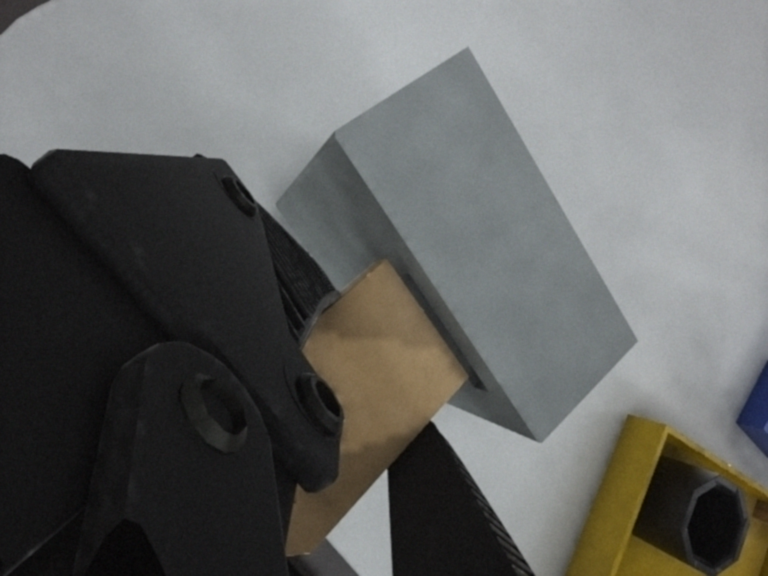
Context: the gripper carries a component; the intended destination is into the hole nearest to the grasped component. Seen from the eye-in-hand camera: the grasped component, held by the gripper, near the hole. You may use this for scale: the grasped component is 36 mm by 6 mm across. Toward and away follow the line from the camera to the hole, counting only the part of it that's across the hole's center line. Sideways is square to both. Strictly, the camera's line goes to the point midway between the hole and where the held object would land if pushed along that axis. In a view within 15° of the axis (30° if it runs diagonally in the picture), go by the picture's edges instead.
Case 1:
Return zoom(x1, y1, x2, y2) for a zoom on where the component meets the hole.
zoom(280, 150, 560, 430)
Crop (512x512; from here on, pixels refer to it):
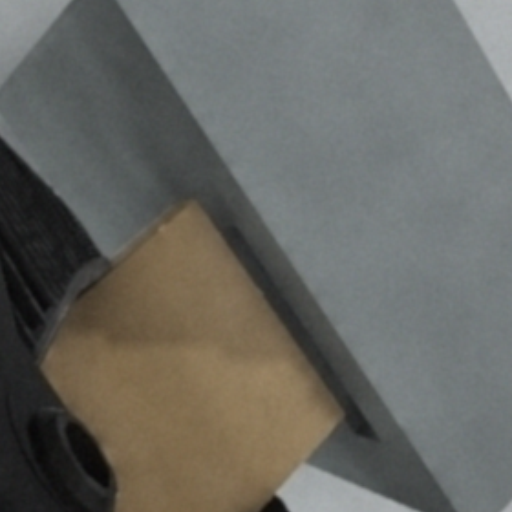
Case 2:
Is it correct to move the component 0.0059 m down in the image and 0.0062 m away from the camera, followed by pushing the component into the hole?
No. Tilt the component's rear end 4° up in the image and 6° away from the camera, pivoting on its leading end. Then make that move, and slide it straight in.
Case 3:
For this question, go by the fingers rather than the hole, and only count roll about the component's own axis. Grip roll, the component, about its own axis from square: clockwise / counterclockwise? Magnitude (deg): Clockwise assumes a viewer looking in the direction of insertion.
0°
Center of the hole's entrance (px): [298, 335]
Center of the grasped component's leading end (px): [262, 310]
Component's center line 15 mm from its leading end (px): [184, 386]
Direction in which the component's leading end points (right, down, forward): [0.68, -0.61, 0.41]
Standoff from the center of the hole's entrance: 0.0037 m
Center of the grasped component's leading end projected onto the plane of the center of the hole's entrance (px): [282, 293]
